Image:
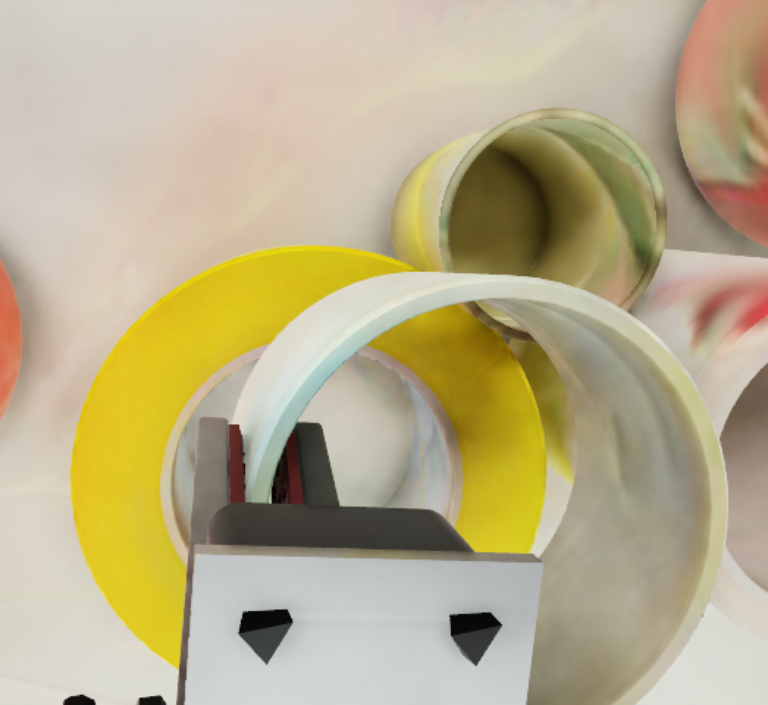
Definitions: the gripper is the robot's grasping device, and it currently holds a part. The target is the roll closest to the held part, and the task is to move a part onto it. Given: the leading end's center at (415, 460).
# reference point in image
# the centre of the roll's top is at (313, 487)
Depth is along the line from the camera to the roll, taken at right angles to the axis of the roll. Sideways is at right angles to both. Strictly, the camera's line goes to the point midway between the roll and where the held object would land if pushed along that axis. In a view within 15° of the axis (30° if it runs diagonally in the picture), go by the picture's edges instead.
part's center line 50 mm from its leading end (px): (489, 524)
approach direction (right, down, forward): [-0.07, -0.17, 0.98]
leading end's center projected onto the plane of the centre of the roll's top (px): (392, 426)
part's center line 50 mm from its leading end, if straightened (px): (469, 540)

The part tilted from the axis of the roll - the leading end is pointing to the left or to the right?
left

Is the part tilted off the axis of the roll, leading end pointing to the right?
no

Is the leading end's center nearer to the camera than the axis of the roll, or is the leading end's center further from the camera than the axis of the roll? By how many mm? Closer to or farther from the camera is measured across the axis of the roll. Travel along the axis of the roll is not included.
nearer, 8 mm

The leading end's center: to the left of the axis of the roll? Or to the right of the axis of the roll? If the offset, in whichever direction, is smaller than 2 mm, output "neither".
right

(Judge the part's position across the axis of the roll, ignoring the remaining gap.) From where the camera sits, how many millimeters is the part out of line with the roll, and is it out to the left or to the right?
27 mm, to the right

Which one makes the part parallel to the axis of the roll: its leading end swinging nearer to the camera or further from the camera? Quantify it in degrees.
nearer, 1 degree
